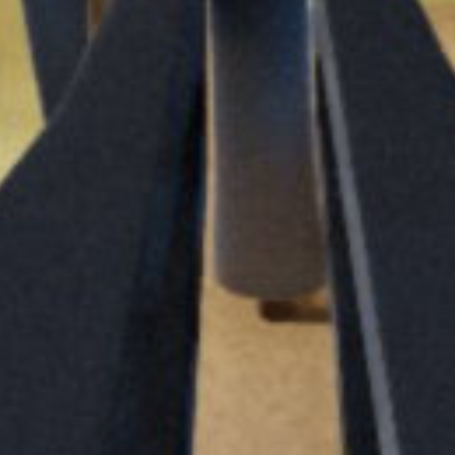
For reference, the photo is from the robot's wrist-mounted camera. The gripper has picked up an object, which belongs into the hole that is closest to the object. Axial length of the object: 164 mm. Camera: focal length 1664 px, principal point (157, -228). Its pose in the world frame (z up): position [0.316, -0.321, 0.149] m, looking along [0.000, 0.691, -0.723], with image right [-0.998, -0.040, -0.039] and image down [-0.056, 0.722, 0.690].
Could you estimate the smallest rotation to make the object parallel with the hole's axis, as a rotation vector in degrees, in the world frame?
[3, 0, 0]
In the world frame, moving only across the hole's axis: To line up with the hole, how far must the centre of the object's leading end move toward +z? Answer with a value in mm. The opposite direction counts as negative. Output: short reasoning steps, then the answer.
Move to the right ≈ 5.2 mm, along [-0.99, -0.11, 0.00]
Move further from the camera ≈ 2.0 mm, along [0.00, 0.00, -1.00]
z: 5.2 × 0.0 + 2.0 × -1.0 = -2.0 mm
Answer: -2.0
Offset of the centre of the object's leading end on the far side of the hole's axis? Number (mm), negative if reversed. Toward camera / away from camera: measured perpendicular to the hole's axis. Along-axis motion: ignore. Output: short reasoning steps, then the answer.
Leading end at (272, 283), hole at (316, 305)
Gap along the axis ≈ 8.6 mm
Pushed straight in, it lands at (274, 320)
Its miss has a component of 15.2 px nearer to the camera
Scale that way ≈ 7.63 px/mm
Offset = 15.2 / 7.63 = 2.0 mm
Answer: -2.0
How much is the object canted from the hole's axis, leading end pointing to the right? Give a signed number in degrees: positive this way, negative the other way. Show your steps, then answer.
Leading end at (272, 283)
50 mm back along its center line: (263, 37)
If it were straight, that would be at (263, 18)
The difference has a component of 0.6 px to the right
At about 10.41 px/mm, that's 0.6 / 10.41 = 0.1 mm
Its back end leans asin(0.1 / 50) = 0° that way
Answer: 0
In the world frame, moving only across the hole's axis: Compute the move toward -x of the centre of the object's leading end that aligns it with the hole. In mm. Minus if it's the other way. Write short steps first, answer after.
Move to the right ≈ 5.2 mm, along [-0.99, -0.11, 0.00]
Move further from the camera ≈ 2.0 mm, along [0.00, 0.00, -1.00]
x: 5.2 × -0.99 + 2.0 × 0.0 = -5.1 mm
Answer: 5.1
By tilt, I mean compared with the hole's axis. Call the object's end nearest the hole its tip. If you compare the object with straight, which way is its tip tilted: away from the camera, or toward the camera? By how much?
Away from the camera, 3 degrees
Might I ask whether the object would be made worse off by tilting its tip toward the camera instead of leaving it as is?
No
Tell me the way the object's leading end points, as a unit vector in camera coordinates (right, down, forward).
[0.07, 0.69, 0.72]
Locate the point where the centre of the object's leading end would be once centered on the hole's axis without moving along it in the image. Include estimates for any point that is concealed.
(316, 268)
